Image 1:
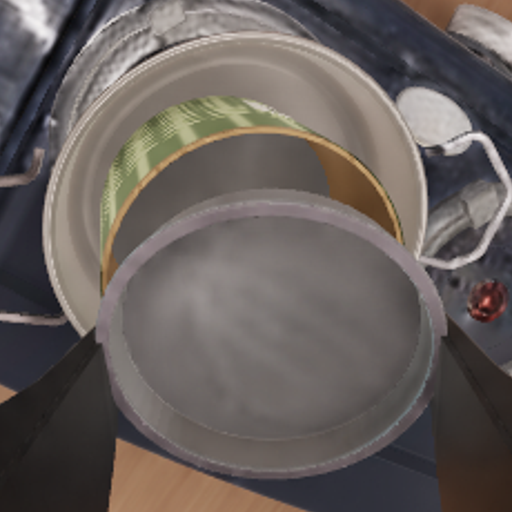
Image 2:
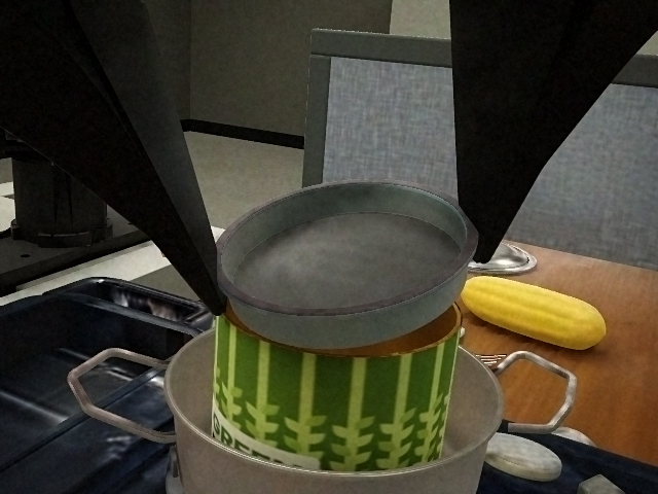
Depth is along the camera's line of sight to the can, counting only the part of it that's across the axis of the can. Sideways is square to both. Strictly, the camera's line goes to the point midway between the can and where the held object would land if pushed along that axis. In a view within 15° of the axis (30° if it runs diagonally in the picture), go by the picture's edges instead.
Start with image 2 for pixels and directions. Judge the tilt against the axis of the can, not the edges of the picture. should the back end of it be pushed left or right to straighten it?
right

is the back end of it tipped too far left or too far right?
left

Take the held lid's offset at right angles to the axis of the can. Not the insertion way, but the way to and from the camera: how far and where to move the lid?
5.5 mm farther from the camera

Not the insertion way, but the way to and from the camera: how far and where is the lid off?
5.5 mm too close to the camera

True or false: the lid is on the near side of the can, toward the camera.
True

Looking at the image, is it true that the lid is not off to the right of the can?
No

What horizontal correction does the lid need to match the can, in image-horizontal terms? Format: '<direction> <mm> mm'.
left 1.3 mm

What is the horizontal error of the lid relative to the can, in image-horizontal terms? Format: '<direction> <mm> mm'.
right 1.3 mm

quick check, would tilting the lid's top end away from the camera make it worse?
no

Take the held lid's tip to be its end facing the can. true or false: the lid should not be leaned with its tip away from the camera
true

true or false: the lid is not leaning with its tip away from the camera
false
